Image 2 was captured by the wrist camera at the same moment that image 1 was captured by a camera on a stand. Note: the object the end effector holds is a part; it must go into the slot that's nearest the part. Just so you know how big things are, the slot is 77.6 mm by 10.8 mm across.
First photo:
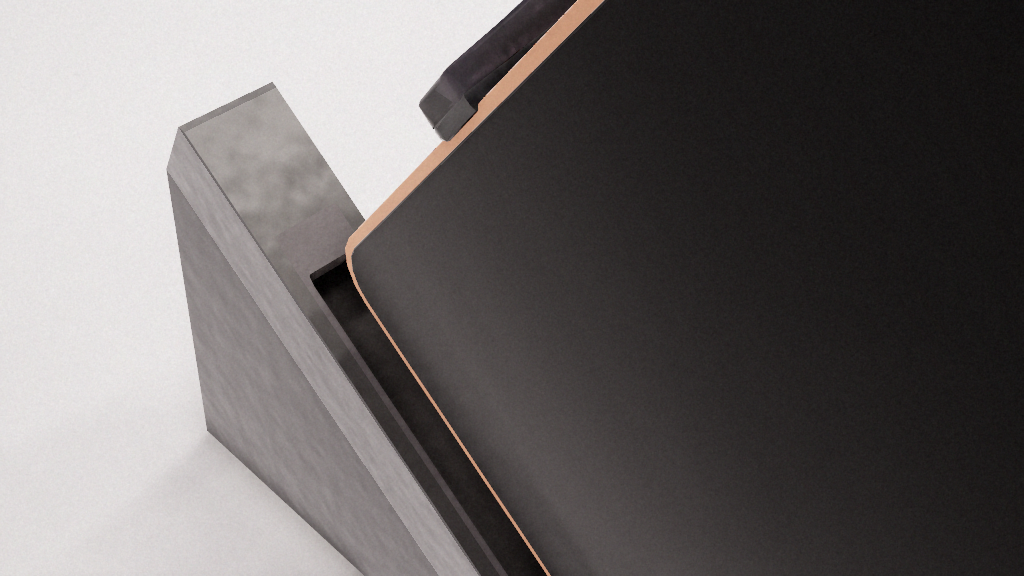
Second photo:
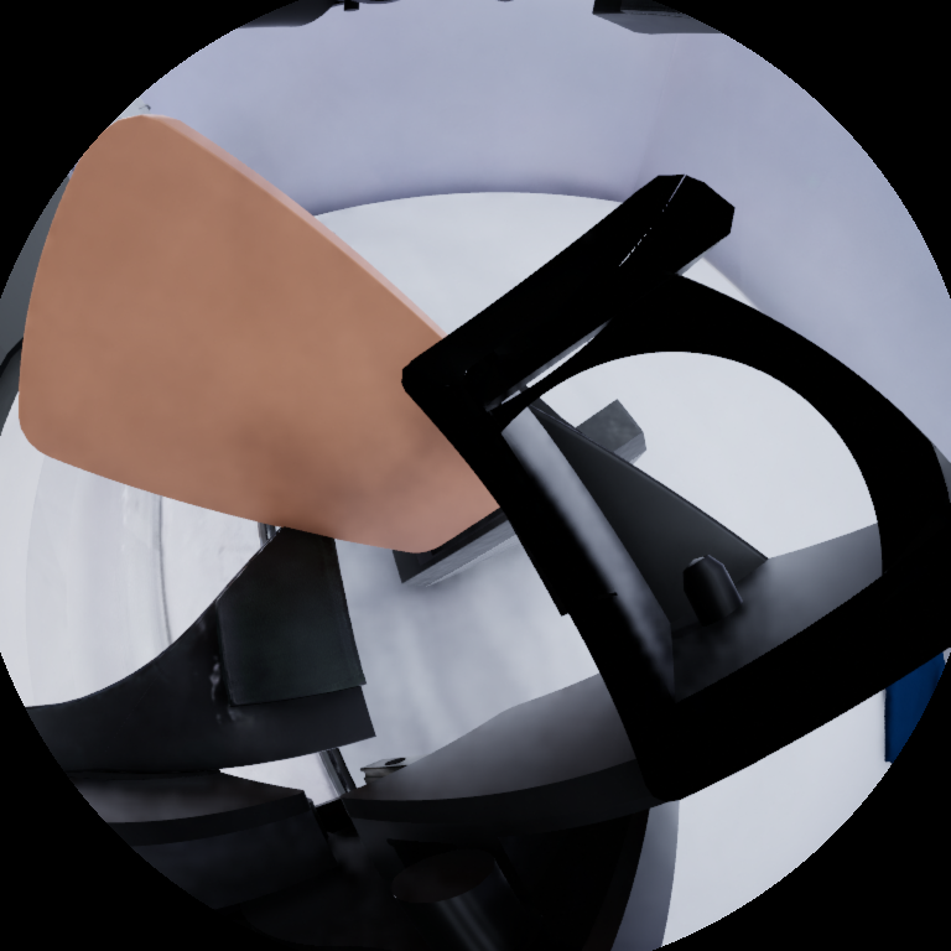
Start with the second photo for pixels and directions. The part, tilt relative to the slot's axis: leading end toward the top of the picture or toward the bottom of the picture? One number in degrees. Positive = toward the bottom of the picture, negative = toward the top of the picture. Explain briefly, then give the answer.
Leading end at (487, 504)
50 mm back along its center line: (409, 471)
If it were straight, that would be at (411, 468)
The difference has a component of 3.2 px toward the bottom of the picture
At about 3.19 px/mm, that's 3.2 / 3.19 = 1.0 mm
Its rear end leans asin(1.0 / 50) = 1° that way, so its leading end points toward the top of the picture
=> -1
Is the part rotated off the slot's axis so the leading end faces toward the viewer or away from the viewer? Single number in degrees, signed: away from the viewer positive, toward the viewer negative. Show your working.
If it were straight, the part would be seen about 32° from end-on
It's seen about 32° from end-on
Its rear end leans 32 - 32 = 0°
=> 0
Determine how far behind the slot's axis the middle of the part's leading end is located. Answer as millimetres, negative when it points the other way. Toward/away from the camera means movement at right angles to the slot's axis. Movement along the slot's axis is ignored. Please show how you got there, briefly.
The second photo: leading end at (487, 504), slot at (492, 505)
The first photo: leading end at (476, 426), slot at (453, 442)
Let g be the gap along the axis, d the offset away from the second photo's camera, and s the offset downward in the second photo
s ≈ 0.5 mm
In the second photo it looks 2.4 mm out along the axis: 0.51 g + 0.86 d = 2.4
In the first photo it looks 4.5 mm out along the axis: 0.36 g - 0.57 d + 0.73 s = 4.5
Solving: g = 8.2 mm, d = -2.1 mm
=> -2.1
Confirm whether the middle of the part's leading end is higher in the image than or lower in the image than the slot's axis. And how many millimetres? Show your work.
Leading end at (487, 504), slot at (492, 505)
Gap along the axis ≈ 8.1 mm
Pushed straight in, it lands at (495, 508)
Its miss has a component of 1.2 px toward the bottom of the picture
Scale that way ≈ 2.23 px/mm
Offset = 1.2 / 2.23 = 0.5 mm
=> 0.5 mm lower
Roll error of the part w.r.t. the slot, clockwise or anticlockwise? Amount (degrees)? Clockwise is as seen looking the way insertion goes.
0 degrees
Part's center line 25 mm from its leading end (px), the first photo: (538, 405)
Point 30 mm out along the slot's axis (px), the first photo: (521, 418)
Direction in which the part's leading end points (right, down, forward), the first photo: [-0.41, 0.24, 0.88]
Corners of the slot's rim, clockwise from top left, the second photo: (425, 536), (559, 448), (571, 467), (432, 556)
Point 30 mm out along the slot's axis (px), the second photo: (456, 488)
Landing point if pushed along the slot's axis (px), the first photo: (459, 432)
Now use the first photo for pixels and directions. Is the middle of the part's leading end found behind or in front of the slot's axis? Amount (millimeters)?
1.7 mm behind
